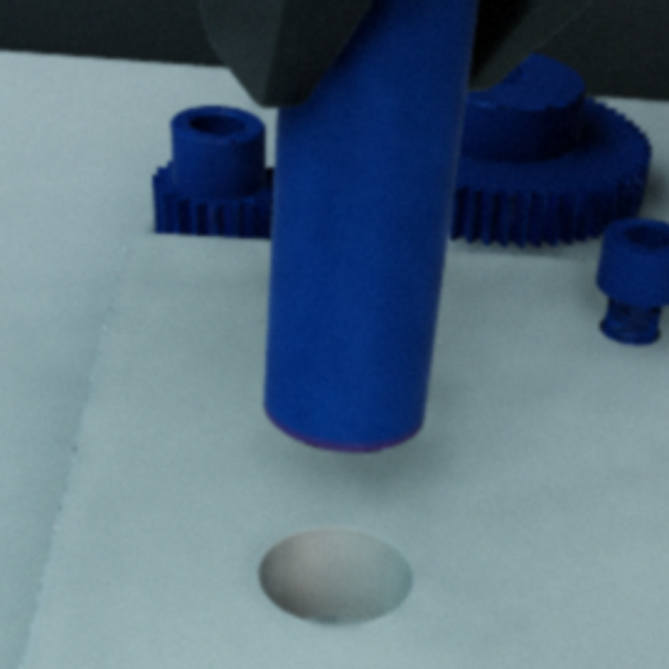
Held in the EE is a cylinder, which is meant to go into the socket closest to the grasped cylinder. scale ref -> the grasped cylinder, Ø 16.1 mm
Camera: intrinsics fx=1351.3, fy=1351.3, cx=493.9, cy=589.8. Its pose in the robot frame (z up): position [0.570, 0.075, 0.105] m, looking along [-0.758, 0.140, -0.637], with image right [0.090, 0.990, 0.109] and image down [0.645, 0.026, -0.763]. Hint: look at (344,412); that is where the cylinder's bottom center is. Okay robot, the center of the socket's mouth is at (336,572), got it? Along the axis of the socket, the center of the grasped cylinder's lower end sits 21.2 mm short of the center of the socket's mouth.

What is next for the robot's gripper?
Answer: Swing the cylinder's top 2° left and 3° to the near side, pivoting on its bottom. Then slide it straight in.

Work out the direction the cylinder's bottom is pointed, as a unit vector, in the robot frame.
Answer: [0.04, -0.04, -1.00]

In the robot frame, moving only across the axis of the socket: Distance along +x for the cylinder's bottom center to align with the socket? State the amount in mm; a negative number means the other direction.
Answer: -0.4

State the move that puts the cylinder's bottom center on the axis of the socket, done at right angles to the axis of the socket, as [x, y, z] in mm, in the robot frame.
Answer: [-0.4, 0.0, 0.0]
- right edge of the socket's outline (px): (412,576)
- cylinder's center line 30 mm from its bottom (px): (370,115)
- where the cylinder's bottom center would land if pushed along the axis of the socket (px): (336,575)
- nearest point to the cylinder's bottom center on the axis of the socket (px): (343,410)
